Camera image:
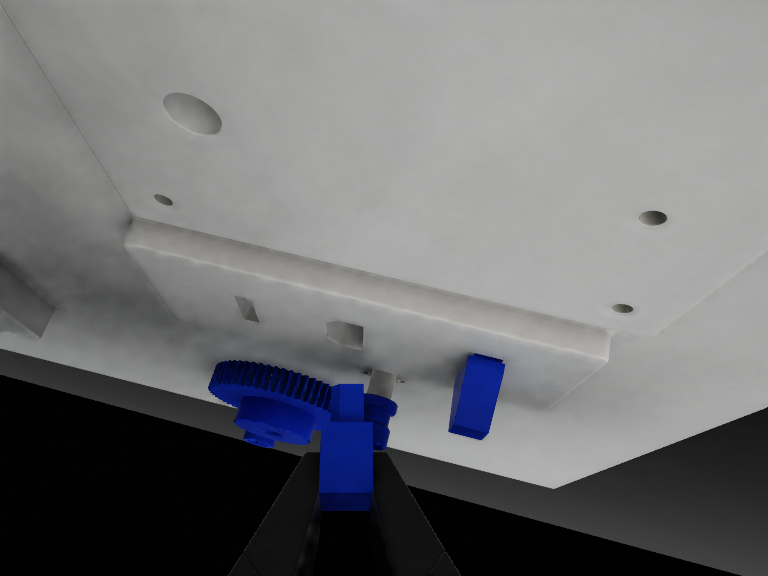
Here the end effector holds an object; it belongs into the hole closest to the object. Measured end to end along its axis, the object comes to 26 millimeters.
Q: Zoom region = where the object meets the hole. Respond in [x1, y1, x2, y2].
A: [230, 316, 490, 576]
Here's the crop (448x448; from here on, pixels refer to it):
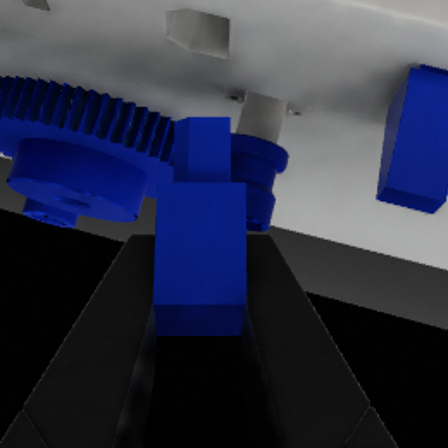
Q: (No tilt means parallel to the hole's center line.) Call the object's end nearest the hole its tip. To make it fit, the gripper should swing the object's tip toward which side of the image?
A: Right
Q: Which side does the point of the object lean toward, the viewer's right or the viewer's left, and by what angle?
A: The viewer's left, 13°
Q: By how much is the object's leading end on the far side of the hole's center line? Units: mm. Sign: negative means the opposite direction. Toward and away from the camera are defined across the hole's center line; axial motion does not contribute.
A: -1.1
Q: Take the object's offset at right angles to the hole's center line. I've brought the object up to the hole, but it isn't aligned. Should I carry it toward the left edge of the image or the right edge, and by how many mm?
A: The left edge, 5.0 mm
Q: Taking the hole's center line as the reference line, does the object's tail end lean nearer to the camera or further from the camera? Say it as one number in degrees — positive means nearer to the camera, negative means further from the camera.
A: 7
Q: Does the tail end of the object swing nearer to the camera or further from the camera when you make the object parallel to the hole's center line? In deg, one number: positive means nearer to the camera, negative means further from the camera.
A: -7
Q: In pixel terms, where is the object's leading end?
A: (202, 137)
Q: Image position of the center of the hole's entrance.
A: (196, 33)
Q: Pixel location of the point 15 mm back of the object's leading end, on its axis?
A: (200, 238)
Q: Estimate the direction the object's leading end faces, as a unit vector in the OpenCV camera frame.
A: [-0.02, -0.86, 0.51]
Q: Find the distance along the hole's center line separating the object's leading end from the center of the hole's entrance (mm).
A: 15.9
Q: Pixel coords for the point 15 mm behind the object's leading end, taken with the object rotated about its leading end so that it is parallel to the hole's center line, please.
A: (174, 237)
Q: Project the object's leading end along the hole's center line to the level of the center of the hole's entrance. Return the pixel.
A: (228, 39)
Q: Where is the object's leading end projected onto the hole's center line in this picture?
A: (169, 130)
